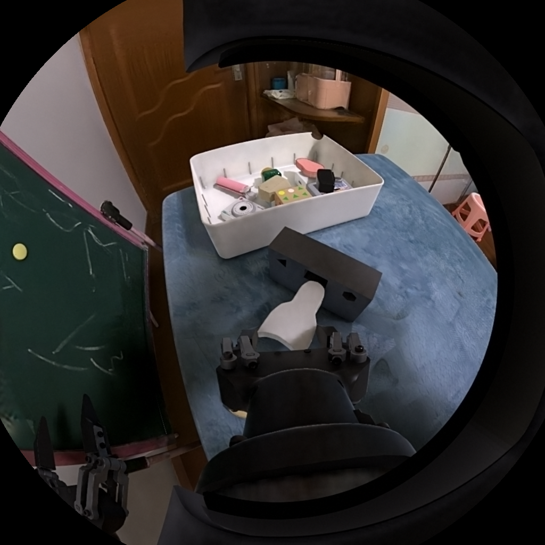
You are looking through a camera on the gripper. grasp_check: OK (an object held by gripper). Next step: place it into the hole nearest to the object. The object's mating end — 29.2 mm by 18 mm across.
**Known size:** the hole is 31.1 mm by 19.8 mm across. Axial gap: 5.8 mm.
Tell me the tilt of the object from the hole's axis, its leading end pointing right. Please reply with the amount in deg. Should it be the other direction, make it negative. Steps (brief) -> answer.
Leading end at (317, 286)
50 mm back along its center line: (296, 319)
If it were straight, that would be at (296, 319)
The difference has a component of 0.5 px left
At about 0.9 px/mm, that's 0.5 / 0.9 = 0.6 mm
Its back end leans asin(0.6 / 50) = 1° that way, so its leading end points right
Answer: +1
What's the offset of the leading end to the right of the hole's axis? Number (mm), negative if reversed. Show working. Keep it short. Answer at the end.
Leading end at (317, 286), hole at (315, 278)
Gap along the axis ≈ 5.8 mm
Pushed straight in, it lands at (319, 282)
Its miss has a component of 5.2 px right
Scale that way ≈ 0.82 px/mm
Offset = 5.2 / 0.82 = 6.3 mm
Answer: +6.3
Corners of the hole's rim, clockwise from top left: (304, 268), (328, 280), (325, 288), (303, 277)
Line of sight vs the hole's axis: 59 degrees
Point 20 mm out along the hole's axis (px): (307, 291)
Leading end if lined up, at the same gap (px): (313, 282)
